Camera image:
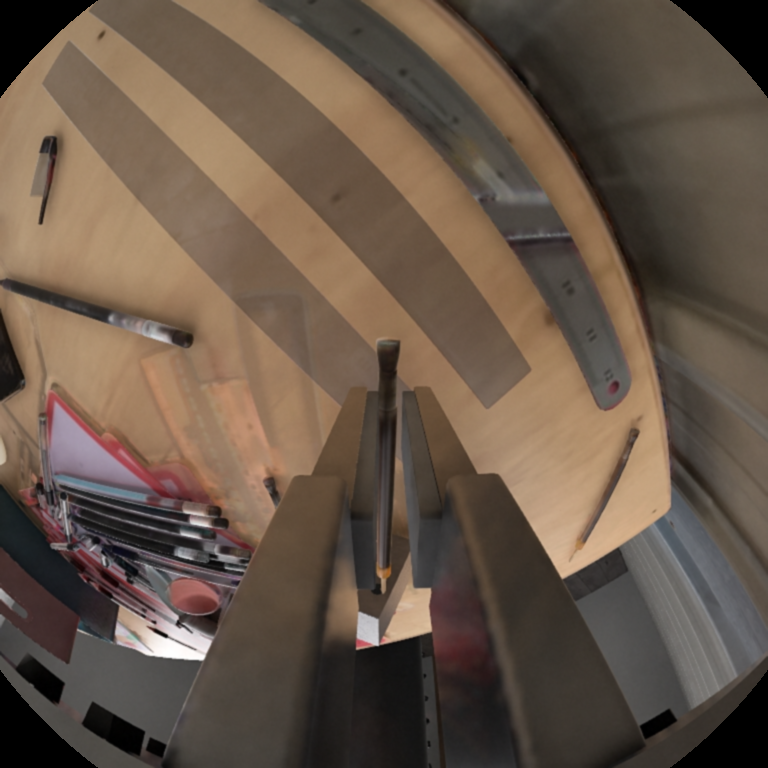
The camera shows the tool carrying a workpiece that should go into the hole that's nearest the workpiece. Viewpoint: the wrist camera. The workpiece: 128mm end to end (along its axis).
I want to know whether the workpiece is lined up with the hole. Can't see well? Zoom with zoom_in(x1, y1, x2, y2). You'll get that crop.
zoom_in(330, 540, 430, 640)
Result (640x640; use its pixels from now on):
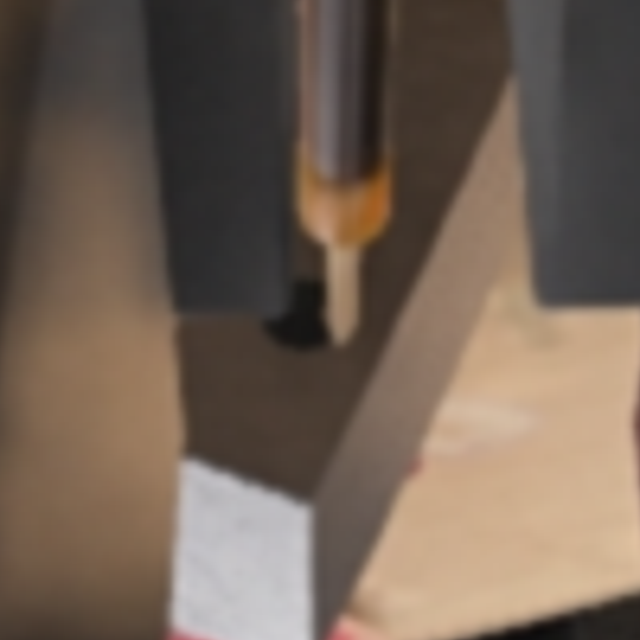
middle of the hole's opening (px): (302, 314)
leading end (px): (340, 338)
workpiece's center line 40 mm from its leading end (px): (347, 69)
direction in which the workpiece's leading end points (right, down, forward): [-0.01, 0.89, 0.46]
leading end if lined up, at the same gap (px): (302, 304)
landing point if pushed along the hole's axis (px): (340, 347)
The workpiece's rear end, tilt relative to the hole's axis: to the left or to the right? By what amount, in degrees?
0°
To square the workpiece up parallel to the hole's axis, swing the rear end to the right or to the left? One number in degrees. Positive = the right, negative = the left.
0
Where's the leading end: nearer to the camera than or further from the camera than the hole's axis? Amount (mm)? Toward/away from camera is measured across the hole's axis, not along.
nearer, 3.1 mm
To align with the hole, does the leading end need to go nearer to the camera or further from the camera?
further
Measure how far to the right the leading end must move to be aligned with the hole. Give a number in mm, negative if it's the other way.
-3.0
